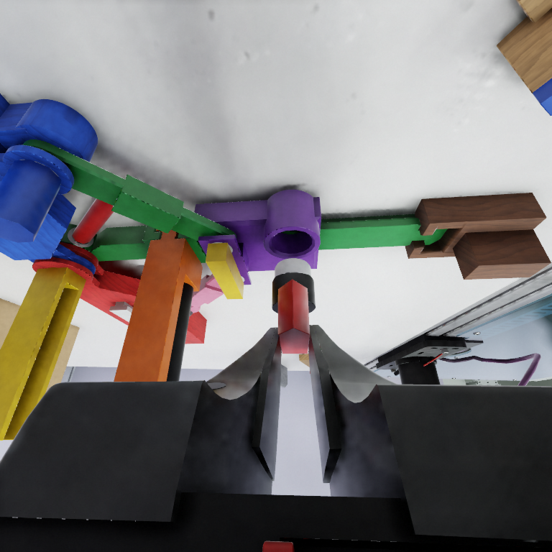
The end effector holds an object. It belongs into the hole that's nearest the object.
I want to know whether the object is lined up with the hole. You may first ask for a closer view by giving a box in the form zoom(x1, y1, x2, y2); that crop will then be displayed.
zoom(190, 190, 360, 360)
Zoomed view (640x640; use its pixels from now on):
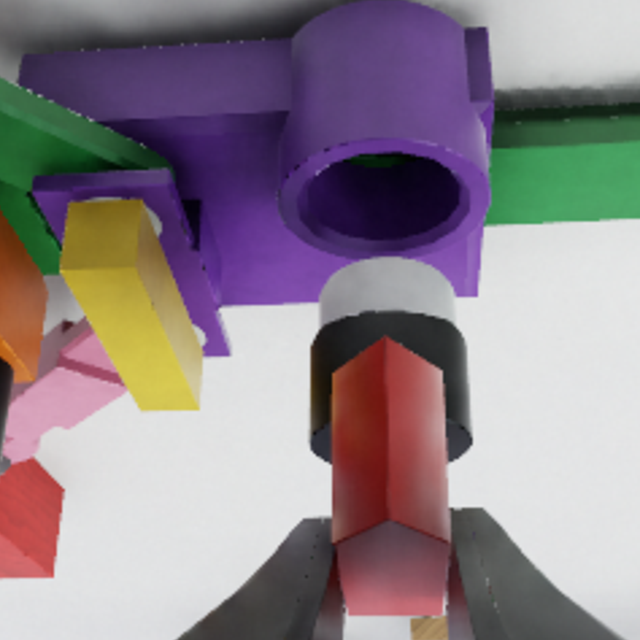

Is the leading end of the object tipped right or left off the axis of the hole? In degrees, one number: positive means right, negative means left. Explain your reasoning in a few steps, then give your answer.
Leading end at [386, 287]
30 mm back along its center line: [391, 468]
If it were straight, that would be at [392, 468]
The difference has a component of 1.0 px left
At about 6.99 px/mm, that's 1.0 / 6.99 = 0.1 mm
Its rear end leans asin(0.1 / 30) = 0° that way
Answer: 0

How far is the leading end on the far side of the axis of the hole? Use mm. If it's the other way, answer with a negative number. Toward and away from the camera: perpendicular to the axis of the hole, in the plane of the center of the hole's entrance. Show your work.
Leading end at [386, 287], hole at [383, 206]
Gap along the axis ≈ 13.0 mm
Pushed straight in, it lands at [384, 218]
Its miss has a component of 12.9 px away from the camera
Scale that way ≈ 3.53 px/mm
Offset = 12.9 / 3.53 = 3.7 mm
Answer: 3.7

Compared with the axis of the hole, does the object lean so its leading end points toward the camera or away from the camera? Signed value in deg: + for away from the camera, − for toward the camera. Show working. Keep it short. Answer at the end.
If it were straight, the object would be seen about 60° from end-on
It's seen about 60° from end-on
Its rear end leans 60 - 60 = 0°
Answer: 0
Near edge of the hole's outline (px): [382, 154]
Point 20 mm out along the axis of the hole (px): [386, 315]
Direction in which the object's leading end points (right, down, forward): [0.01, -0.88, 0.47]
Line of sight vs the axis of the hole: 55 degrees
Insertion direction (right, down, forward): [0.00, -0.88, 0.48]
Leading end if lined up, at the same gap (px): [385, 275]
